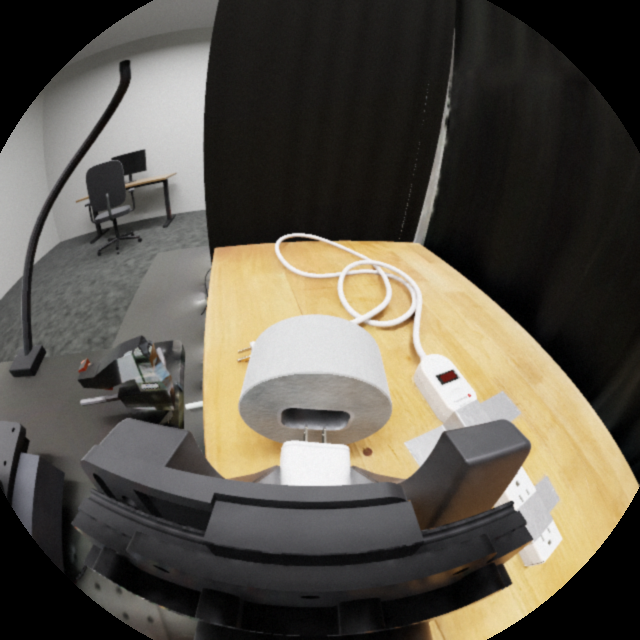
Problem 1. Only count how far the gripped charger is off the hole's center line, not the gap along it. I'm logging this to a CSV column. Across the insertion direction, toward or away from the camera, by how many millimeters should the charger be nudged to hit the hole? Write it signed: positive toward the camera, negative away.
7.8
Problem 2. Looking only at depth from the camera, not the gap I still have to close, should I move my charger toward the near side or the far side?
Toward the near side.
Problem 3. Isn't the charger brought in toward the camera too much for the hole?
No
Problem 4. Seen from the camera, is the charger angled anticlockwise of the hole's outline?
No
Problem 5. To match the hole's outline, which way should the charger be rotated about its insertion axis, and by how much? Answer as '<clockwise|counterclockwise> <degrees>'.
counterclockwise 8
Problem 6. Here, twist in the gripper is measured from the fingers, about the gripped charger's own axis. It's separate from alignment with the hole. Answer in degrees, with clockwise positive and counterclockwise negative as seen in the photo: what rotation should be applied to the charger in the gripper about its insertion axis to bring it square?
-13°
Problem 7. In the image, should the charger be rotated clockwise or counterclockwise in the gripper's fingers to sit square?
counterclockwise
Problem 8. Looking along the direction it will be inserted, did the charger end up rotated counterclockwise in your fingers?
No
